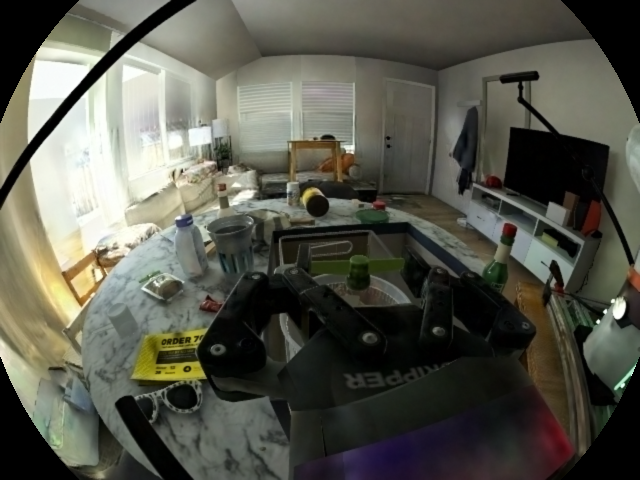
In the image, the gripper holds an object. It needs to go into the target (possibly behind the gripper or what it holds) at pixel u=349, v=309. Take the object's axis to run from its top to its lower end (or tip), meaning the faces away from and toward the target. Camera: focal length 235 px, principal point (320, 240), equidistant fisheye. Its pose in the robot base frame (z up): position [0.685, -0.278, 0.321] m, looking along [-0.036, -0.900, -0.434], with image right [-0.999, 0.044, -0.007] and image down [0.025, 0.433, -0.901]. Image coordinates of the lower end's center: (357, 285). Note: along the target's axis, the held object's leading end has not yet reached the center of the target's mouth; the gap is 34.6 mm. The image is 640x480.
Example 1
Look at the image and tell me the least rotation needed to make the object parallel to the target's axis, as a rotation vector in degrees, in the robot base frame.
[1, 0, 0]
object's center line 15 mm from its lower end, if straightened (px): (359, 267)

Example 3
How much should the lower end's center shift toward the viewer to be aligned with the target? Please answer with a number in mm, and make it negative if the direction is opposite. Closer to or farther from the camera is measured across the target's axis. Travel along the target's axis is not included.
-11.7
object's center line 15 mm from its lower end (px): (358, 267)

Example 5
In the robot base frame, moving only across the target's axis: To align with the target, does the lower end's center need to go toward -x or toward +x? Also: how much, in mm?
1.9 mm +x
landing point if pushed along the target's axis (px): (353, 319)

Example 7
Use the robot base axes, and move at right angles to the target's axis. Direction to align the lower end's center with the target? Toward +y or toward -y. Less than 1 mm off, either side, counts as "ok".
-y
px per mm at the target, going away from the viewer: 0.8
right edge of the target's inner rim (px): (413, 313)

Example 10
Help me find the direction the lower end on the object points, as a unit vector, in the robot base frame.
[0.00, -0.01, -1.00]

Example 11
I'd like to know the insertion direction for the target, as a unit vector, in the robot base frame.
[0.00, 0.00, -1.00]
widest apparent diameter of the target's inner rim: 130 px
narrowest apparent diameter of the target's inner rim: 89 px
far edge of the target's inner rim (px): (352, 273)

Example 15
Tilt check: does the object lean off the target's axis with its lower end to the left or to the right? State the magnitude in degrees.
0°
